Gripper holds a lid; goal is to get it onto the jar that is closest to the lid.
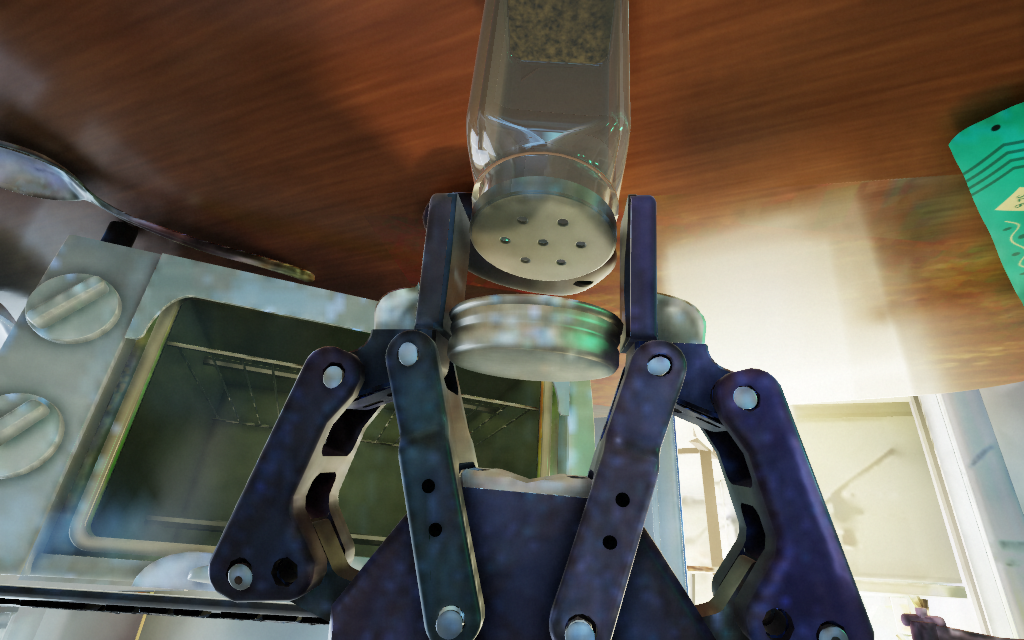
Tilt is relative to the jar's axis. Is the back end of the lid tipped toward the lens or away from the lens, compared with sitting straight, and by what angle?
Away from the lens, 11°
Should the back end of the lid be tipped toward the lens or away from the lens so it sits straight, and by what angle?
Toward the lens, 11°
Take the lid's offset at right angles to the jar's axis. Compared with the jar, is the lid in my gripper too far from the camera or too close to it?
It's too far from the camera.
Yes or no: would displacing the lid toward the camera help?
Yes
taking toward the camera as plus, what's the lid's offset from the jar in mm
-2 mm
